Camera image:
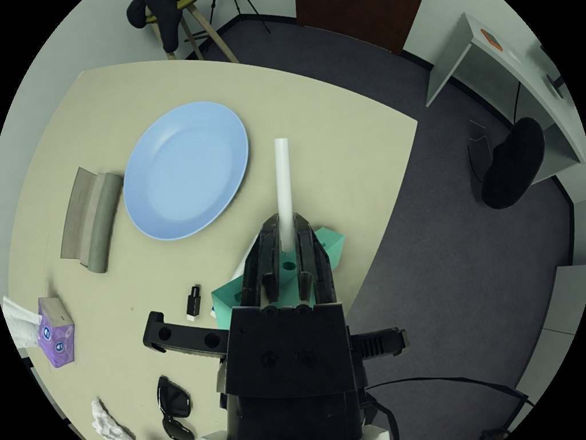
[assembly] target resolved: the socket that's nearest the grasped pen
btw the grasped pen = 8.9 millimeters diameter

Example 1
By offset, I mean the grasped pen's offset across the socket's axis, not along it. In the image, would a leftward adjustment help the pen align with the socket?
No

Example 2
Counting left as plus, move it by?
-1.0 mm

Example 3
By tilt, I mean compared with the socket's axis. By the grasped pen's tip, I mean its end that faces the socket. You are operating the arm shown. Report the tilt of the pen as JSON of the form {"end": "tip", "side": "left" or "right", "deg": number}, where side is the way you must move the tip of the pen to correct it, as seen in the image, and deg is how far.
{"end": "tip", "side": "left", "deg": 8.1}

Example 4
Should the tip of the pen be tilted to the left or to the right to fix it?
The tip should be tilted to the left.

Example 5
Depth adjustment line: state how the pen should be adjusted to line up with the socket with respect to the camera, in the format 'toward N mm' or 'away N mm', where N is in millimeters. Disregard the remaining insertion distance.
toward 9.2 mm

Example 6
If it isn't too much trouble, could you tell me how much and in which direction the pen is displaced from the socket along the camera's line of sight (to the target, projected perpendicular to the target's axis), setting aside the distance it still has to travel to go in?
9.2 mm away from the camera
